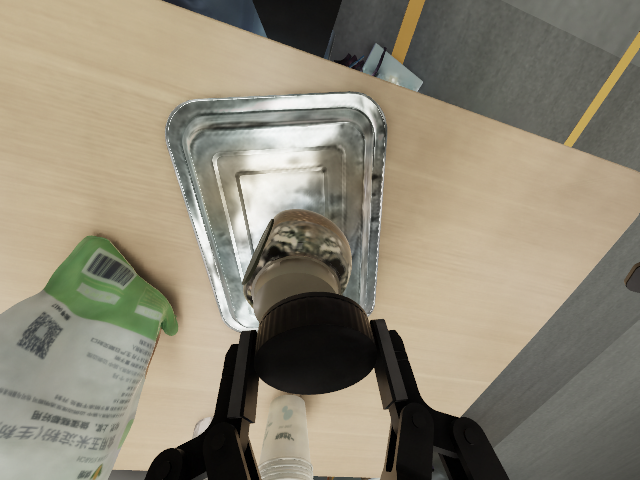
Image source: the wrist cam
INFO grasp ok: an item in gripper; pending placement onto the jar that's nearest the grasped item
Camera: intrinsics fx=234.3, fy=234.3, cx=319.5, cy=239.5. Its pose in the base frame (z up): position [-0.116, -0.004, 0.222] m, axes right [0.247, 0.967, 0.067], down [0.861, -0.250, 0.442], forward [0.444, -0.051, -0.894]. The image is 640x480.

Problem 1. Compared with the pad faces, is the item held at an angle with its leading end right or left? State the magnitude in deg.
0°
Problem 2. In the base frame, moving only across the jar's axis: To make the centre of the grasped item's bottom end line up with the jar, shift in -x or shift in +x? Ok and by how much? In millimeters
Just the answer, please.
-x, 3.0 mm
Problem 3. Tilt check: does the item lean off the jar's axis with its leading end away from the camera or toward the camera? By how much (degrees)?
Toward, 6°
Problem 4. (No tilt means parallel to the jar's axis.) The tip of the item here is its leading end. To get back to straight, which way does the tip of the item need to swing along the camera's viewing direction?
Away from the camera
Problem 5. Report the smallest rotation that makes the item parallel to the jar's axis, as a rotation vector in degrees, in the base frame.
[-1, -6, 0]
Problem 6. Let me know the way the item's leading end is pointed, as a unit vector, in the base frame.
[-0.10, 0.02, -0.99]
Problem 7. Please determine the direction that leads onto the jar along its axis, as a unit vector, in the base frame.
[0.00, 0.00, -1.00]
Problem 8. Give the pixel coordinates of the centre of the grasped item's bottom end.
(314, 331)
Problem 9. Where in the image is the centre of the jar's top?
(296, 308)
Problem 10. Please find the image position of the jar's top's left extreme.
(252, 309)
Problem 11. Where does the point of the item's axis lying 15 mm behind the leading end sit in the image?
(315, 355)
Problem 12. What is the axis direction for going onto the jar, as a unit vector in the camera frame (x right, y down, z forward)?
[-0.07, -0.44, 0.89]
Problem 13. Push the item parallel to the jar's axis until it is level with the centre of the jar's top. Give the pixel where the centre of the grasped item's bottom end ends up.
(313, 307)
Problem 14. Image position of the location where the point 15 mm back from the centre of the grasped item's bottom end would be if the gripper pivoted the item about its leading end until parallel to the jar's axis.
(315, 354)
